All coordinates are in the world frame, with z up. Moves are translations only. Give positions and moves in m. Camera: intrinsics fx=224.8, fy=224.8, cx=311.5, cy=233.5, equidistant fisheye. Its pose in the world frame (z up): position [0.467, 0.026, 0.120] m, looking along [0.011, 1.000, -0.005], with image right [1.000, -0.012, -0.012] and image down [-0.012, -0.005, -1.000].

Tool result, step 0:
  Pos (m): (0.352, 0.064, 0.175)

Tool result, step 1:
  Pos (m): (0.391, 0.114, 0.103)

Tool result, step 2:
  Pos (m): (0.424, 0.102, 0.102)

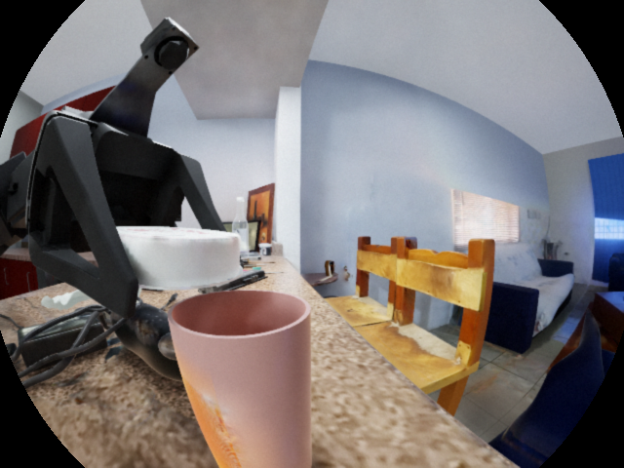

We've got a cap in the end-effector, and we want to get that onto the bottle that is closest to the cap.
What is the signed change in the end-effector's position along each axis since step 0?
(0.072, 0.038, -0.073)
